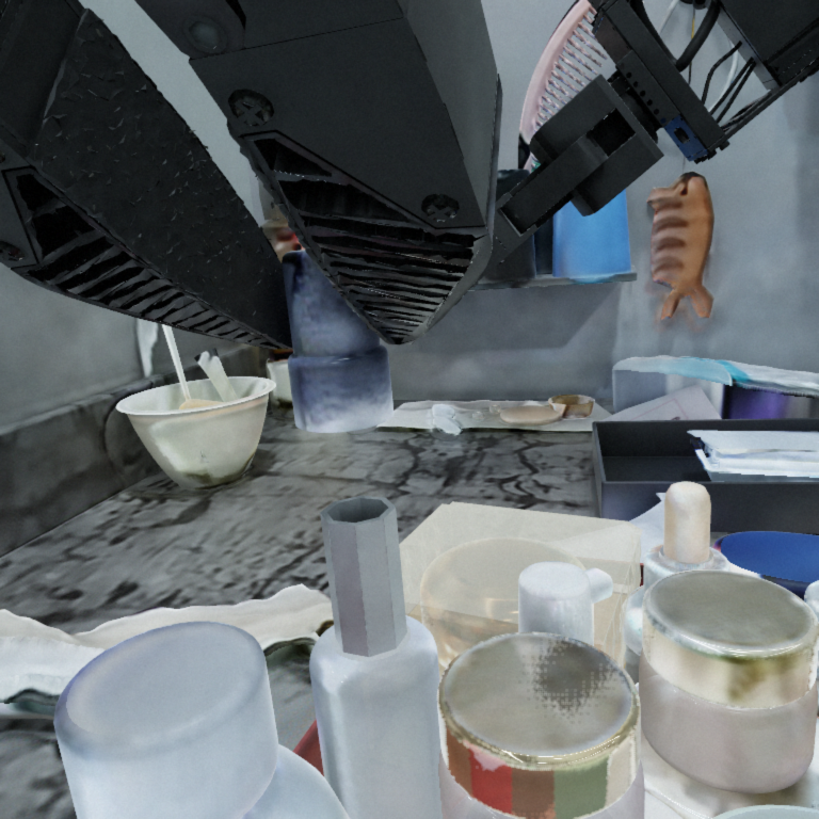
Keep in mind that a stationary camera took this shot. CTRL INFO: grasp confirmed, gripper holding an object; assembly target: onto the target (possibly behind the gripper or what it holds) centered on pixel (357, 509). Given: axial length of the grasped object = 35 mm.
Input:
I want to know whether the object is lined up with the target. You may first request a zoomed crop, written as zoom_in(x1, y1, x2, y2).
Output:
zoom_in(200, 170, 610, 580)
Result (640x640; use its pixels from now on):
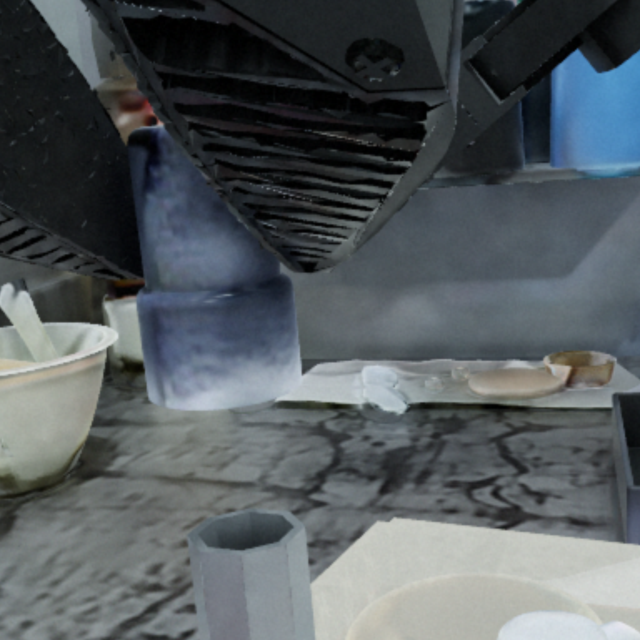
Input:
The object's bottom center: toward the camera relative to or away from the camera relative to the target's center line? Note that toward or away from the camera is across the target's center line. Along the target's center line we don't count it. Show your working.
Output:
Bottom at (225,387), target at (245,530)
Gap along the axis ≈ 19.9 mm
Pushed straight on, it lands at (240,522)
Its miss has a component of 8.8 px away from the camera
Scale that way ≈ 2.73 px/mm
Offset = 8.8 / 2.73 = 3.2 mm
Answer: away
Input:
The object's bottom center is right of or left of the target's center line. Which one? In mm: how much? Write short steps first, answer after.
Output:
Bottom at (225,387), target at (245,530)
Gap along the axis ≈ 19.9 mm
Pushed straight on, it lands at (240,522)
Its miss has a component of 4.1 px left
Scale that way ≈ 7.19 px/mm
Offset = 4.1 / 7.19 = 0.6 mm
Answer: left, 0.6 mm
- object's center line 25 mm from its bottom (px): (205,203)
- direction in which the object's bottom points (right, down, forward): [0.08, 0.96, 0.26]
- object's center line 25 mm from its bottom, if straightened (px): (205,203)
